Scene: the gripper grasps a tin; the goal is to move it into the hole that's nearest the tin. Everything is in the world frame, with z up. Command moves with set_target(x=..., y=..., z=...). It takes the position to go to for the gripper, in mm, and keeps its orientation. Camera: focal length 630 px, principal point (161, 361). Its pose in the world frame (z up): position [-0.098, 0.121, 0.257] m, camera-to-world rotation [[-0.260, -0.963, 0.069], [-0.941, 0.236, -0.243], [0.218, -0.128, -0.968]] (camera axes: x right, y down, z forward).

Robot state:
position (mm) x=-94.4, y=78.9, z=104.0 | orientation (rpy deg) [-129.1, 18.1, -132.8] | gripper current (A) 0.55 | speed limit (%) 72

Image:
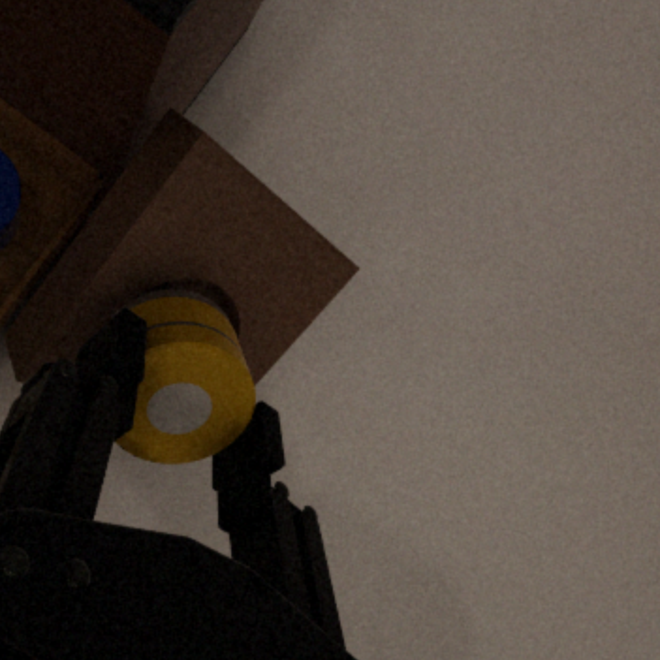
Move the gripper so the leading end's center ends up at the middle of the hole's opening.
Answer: set_target(x=-91.8, y=72.3, z=88.5)
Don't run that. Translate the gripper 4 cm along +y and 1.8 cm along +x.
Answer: set_target(x=-76.4, y=118.9, z=104.0)
